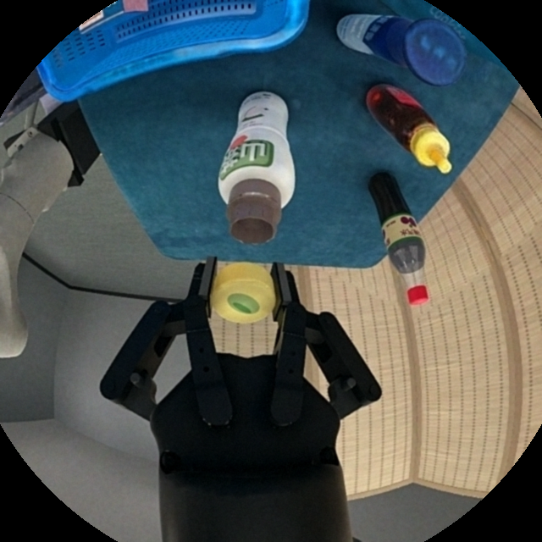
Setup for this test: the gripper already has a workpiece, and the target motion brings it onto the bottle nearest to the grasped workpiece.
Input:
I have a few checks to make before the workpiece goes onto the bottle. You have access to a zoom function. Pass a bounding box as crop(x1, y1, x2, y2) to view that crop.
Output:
crop(160, 160, 320, 320)
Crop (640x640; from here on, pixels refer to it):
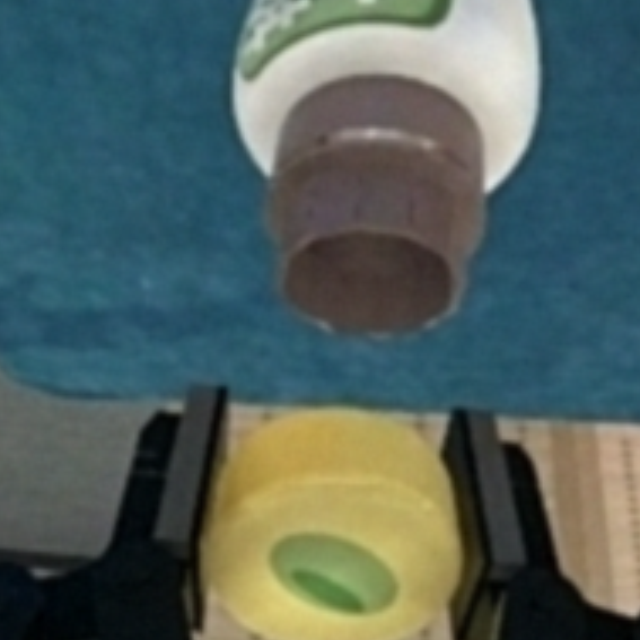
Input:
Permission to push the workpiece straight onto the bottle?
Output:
Not yet. Swing the workpiece's rear end 3 degrees left and 27 degrees farther from the camera, pivoting on its leading end. Move the workpiece 3 mm right and 11 mm closer to the camera. Then guide it straight on.
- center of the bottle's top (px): (369, 286)
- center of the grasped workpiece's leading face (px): (334, 499)
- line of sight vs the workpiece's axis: 42 degrees
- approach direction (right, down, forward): [0.01, -0.90, 0.43]
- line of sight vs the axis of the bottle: 54 degrees
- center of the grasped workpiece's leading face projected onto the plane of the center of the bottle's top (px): (348, 320)
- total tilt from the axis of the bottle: 27 degrees
